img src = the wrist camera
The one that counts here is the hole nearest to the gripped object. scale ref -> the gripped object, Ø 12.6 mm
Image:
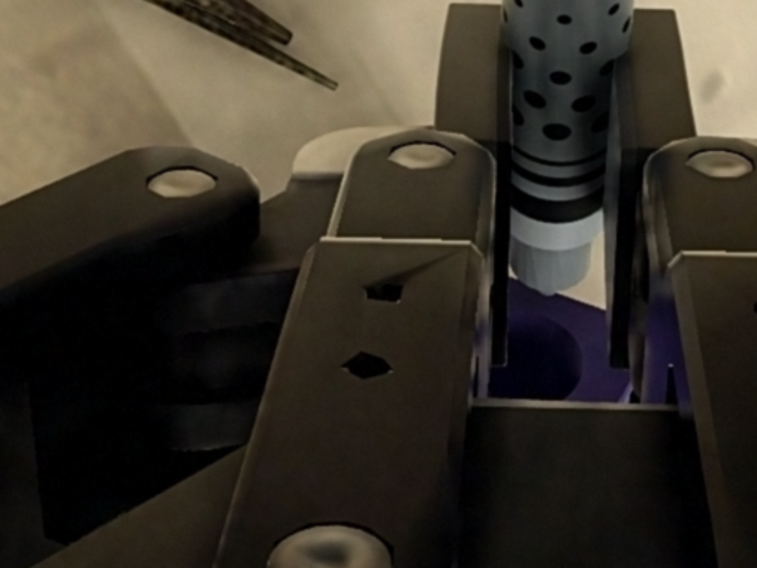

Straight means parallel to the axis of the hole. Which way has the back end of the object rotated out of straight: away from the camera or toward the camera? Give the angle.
Toward the camera, 11°
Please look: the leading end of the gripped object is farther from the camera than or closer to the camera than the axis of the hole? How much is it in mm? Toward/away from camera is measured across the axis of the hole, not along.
farther, 9 mm
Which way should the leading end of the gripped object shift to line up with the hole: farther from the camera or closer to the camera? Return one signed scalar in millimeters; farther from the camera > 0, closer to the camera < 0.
-9
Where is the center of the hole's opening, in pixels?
[513, 360]
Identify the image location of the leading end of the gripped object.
[547, 290]
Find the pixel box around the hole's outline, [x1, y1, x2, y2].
[444, 310, 583, 413]
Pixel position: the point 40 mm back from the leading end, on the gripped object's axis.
[562, 60]
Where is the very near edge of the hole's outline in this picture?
[510, 413]
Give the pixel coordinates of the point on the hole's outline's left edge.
[444, 356]
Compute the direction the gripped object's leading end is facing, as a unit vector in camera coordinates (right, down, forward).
[0.00, 0.61, 0.79]
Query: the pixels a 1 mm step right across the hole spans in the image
8.8
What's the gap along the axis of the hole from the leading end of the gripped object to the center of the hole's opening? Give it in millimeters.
2 mm
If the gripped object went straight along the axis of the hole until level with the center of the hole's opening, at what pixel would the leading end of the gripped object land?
[546, 303]
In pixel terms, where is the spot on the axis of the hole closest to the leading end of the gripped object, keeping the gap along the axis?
[514, 347]
